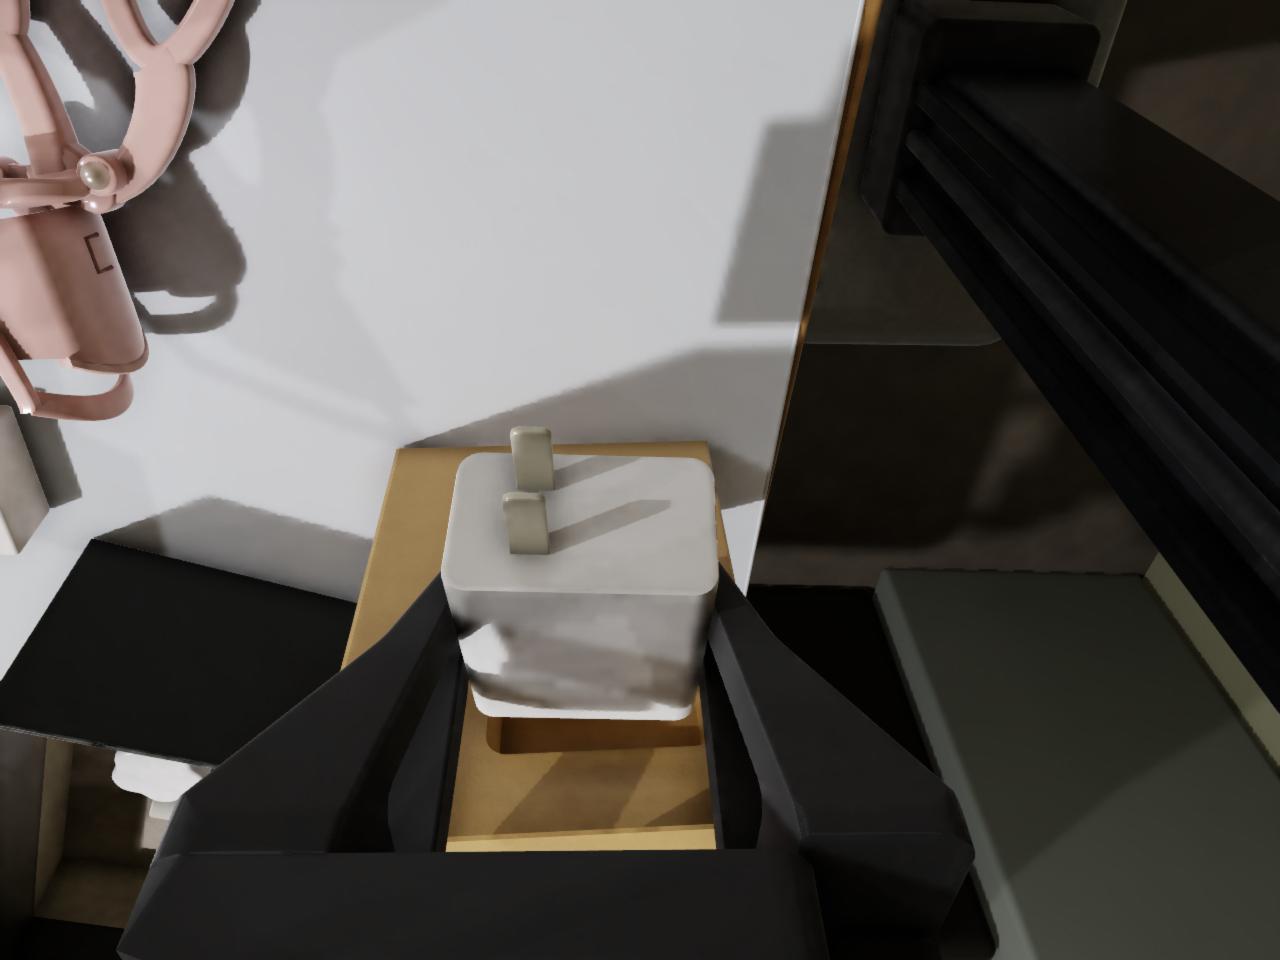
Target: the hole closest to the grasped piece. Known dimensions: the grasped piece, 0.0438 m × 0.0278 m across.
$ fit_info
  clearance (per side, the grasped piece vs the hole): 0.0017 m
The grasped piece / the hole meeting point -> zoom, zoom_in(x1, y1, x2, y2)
zoom_in(250, 200, 880, 830)
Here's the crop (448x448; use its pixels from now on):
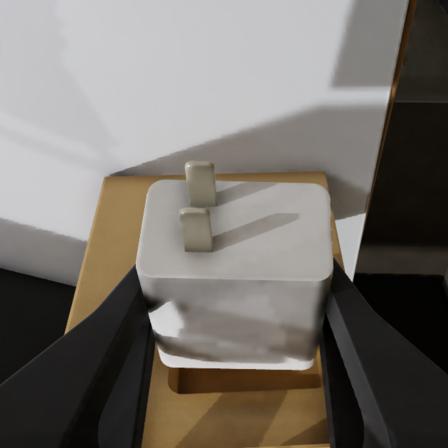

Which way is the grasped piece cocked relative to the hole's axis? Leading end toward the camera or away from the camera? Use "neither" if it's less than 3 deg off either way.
Away

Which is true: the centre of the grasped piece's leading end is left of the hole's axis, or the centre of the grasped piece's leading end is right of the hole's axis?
Left

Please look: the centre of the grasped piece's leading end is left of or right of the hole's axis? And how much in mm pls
Left, 2 mm

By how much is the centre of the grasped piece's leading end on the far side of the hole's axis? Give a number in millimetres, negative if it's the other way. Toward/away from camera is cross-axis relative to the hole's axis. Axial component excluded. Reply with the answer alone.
-2

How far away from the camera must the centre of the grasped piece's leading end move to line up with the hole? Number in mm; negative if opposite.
2

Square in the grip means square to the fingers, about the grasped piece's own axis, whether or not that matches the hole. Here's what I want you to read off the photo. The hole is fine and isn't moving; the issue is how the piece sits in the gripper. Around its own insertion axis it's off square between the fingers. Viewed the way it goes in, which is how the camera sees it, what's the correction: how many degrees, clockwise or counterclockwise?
2 degrees counterclockwise

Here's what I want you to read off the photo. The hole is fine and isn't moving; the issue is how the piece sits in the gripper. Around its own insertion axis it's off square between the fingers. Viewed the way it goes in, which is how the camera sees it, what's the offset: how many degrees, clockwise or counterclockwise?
2 degrees clockwise

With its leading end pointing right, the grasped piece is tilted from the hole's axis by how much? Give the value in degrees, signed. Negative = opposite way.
0

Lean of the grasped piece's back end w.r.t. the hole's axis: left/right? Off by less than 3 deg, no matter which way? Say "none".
none

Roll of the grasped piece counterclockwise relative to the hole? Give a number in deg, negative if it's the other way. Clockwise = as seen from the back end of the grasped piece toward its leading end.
-4

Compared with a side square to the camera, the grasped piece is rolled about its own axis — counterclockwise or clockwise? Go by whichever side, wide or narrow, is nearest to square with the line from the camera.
Clockwise

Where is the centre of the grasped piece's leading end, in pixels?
[239, 324]

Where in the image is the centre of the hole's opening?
[248, 347]

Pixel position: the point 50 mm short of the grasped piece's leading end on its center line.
[236, 225]

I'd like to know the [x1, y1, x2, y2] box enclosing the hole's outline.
[166, 306, 331, 394]

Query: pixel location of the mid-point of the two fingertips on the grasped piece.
[238, 270]

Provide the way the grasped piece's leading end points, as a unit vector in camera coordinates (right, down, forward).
[-0.03, 0.61, 0.79]

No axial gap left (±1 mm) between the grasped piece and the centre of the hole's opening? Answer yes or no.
No

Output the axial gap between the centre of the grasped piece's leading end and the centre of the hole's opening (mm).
13 mm

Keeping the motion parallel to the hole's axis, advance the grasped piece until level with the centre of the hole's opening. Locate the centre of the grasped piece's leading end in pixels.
[241, 353]

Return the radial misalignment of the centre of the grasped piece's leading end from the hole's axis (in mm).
3 mm
